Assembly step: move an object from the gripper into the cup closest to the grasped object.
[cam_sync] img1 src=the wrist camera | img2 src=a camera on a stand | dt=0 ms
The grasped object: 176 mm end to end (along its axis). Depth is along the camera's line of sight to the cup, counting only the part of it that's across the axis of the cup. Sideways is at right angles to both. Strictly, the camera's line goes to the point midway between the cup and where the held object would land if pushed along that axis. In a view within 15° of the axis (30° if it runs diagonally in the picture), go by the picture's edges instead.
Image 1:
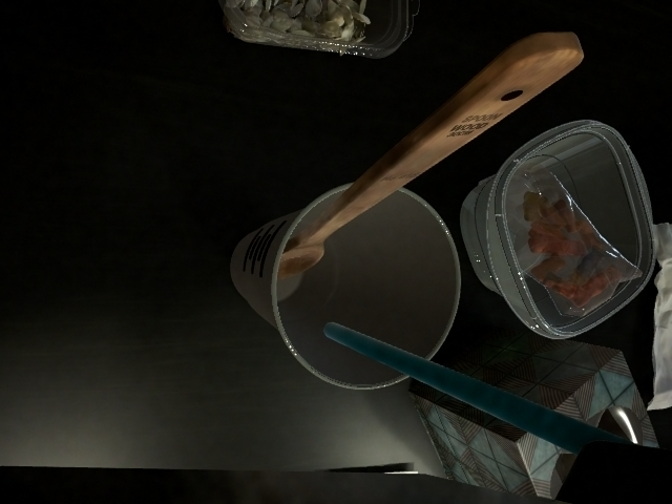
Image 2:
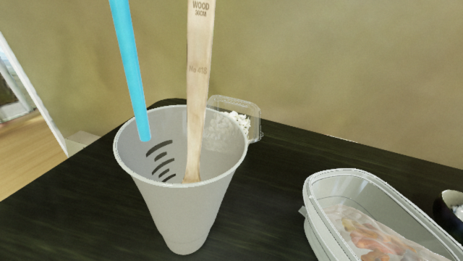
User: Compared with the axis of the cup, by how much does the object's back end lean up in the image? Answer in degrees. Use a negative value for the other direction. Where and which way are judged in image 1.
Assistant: -1

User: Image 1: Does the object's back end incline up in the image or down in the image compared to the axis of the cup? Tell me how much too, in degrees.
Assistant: down, 1°

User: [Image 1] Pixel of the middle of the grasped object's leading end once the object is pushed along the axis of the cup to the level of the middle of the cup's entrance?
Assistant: [328, 329]

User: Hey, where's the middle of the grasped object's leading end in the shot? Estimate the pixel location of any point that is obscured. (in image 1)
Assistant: [330, 329]

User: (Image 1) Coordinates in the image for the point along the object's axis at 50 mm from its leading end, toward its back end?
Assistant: [386, 353]

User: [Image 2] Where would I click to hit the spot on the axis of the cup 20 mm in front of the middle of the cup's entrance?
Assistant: [187, 111]

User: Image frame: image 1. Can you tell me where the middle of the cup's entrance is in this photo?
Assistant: [374, 285]

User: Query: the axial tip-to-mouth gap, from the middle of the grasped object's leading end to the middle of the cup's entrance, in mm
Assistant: 1.8 mm

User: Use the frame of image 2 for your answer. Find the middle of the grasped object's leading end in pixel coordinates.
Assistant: [145, 139]

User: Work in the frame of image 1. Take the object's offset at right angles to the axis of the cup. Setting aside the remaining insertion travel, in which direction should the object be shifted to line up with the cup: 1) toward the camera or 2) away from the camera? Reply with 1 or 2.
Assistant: 2

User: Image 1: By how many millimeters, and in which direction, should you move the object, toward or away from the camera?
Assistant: 16.5 mm away from the camera

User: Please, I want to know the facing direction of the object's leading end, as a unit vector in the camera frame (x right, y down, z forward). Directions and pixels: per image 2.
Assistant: [-0.17, 0.79, 0.58]

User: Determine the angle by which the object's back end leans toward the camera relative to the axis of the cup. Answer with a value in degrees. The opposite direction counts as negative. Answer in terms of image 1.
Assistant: -1

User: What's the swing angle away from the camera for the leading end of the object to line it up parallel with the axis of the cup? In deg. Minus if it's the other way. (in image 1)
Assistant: +1

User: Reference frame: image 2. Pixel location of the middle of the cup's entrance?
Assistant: [187, 133]

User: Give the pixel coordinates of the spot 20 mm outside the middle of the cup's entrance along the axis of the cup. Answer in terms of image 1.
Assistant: [395, 289]

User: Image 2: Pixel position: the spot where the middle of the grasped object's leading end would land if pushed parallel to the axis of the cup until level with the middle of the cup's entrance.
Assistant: [146, 141]

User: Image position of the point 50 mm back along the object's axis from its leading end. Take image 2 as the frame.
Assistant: [131, 65]

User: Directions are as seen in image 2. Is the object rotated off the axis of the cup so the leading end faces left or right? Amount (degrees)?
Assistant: 0°

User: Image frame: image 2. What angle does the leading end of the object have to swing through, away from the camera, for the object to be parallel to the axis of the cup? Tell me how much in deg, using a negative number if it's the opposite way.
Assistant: -1
